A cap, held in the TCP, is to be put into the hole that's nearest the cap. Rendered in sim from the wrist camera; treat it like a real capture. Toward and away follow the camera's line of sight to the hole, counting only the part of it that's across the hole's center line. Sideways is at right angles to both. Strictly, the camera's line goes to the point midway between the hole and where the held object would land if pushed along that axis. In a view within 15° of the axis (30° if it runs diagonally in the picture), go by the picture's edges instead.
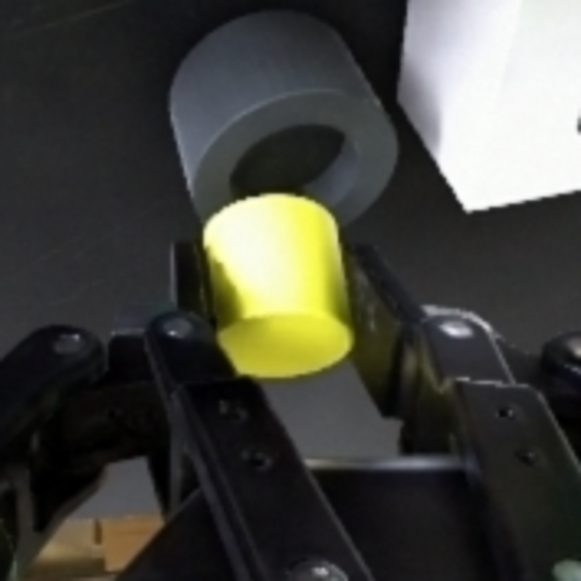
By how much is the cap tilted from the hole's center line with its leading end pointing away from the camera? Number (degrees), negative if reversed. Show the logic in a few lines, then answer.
Leading end at (268, 235)
20 mm back along its center line: (277, 310)
If it were straight, that would be at (292, 302)
The difference has a component of 4.2 px further from the camera
At about 2.75 px/mm, that's 4.2 / 2.75 = 1.5 mm
Its tail end leans asin(1.5 / 20) = 4° that way, so its leading end points nearer to the camera
Answer: -4
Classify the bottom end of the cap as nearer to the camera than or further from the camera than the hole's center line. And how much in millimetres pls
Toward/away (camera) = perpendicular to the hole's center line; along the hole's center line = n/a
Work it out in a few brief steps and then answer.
Leading end at (268, 235), hole at (294, 177)
Gap along the axis ≈ 10.6 mm
Pushed straight in, it lands at (258, 204)
Its miss has a component of 12.2 px further from the camera
Scale that way ≈ 2.9 px/mm
Offset = 12.2 / 2.9 = 4.2 mm
Answer: Further, 4.2 mm
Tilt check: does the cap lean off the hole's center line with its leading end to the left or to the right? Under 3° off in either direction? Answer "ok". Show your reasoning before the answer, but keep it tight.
Leading end at (268, 235)
20 mm back along its center line: (277, 310)
If it were straight, that would be at (292, 302)
The difference has a component of 16.7 px to the left
At about 4.7 px/mm, that's 16.7 / 4.7 = 3.6 mm
Its tail end leans asin(3.6 / 20) = 10° that way, so its leading end points to the right
Answer: Right
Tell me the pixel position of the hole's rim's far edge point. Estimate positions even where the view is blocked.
(308, 219)
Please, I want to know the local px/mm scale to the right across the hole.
4.3
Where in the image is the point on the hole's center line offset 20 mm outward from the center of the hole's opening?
(319, 238)
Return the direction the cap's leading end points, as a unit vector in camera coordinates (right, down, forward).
[0.02, -0.80, 0.60]
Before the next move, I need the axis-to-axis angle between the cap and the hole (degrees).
11°
